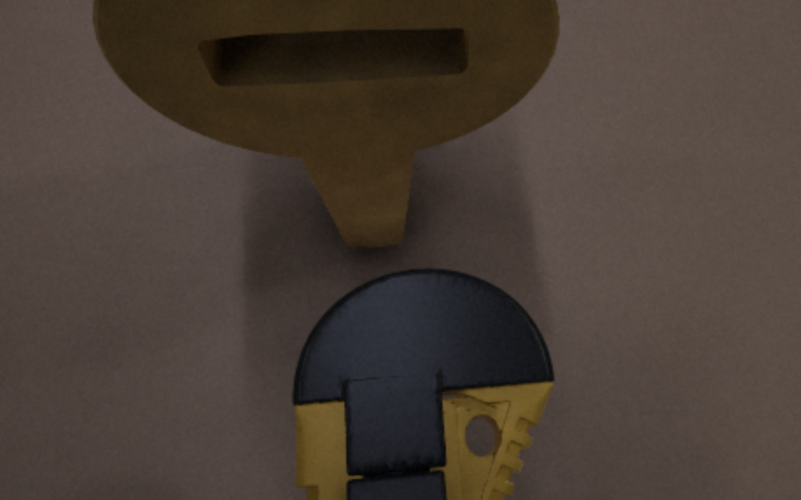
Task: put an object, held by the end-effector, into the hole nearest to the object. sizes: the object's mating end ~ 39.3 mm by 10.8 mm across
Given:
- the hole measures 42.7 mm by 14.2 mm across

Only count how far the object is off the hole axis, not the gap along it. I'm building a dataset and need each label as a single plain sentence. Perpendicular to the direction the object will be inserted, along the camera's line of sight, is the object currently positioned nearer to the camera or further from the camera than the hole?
It is positioned further from the camera.
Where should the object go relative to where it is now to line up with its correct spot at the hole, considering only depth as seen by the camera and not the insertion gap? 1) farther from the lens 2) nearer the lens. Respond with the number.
2
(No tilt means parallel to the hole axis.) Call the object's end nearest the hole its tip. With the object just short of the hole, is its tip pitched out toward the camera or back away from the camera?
Out toward the camera
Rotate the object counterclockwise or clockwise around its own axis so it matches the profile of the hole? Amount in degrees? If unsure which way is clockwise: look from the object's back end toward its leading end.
Counterclockwise, 1°
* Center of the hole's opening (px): (338, 57)
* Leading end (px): (417, 273)
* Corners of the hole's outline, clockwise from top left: (192, 37), (470, 24), (467, 75), (216, 88)
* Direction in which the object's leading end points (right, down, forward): [-0.09, -0.92, 0.37]
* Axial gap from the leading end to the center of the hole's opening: 32.4 mm
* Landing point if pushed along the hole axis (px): (407, 104)
